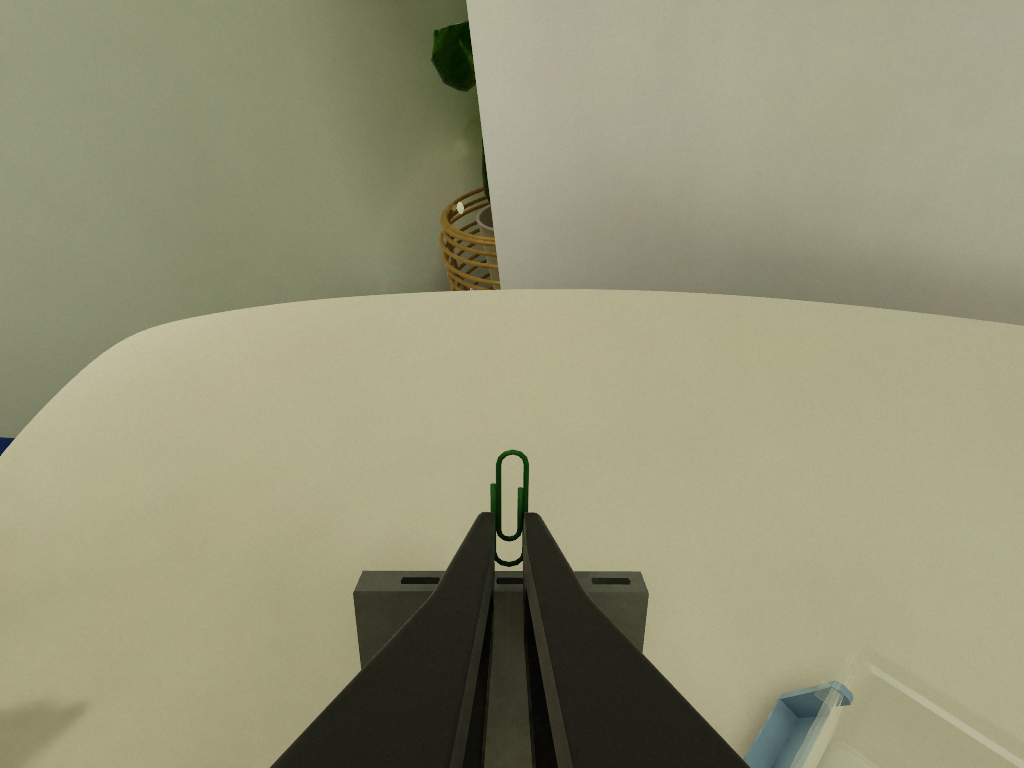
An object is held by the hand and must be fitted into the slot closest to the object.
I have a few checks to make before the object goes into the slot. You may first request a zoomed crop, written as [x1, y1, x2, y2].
[390, 420, 620, 650]
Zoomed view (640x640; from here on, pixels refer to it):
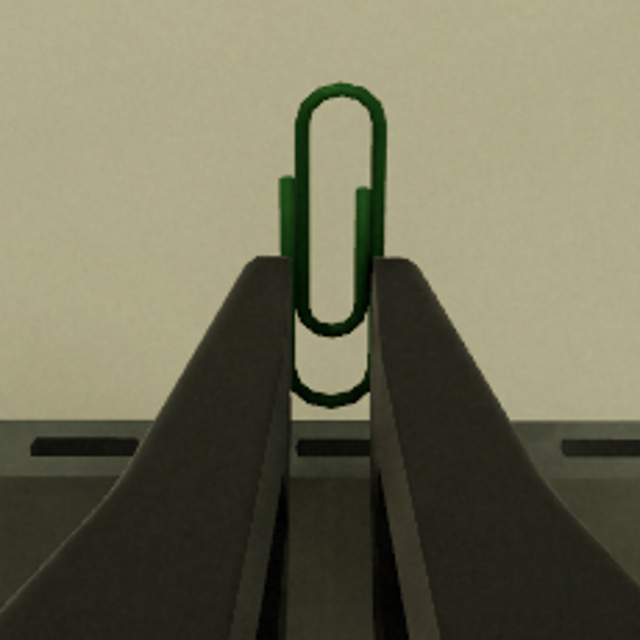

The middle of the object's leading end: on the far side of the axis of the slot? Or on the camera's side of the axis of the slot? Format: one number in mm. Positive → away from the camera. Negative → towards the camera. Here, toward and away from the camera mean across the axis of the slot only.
-4.3

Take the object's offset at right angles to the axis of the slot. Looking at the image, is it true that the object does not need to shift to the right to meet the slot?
No

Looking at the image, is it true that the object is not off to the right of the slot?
Yes

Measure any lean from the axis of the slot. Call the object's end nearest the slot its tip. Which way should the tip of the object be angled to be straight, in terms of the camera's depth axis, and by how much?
Toward the camera, 2°

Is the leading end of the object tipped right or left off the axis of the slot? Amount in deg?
0 degrees

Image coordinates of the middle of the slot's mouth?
(350, 447)

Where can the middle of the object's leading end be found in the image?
(331, 407)

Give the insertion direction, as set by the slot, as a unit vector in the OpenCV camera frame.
[-0.01, 0.95, 0.30]

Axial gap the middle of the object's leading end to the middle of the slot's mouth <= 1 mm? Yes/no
no

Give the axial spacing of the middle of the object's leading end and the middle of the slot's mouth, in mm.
7.3 mm

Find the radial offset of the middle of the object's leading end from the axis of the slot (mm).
4.6 mm
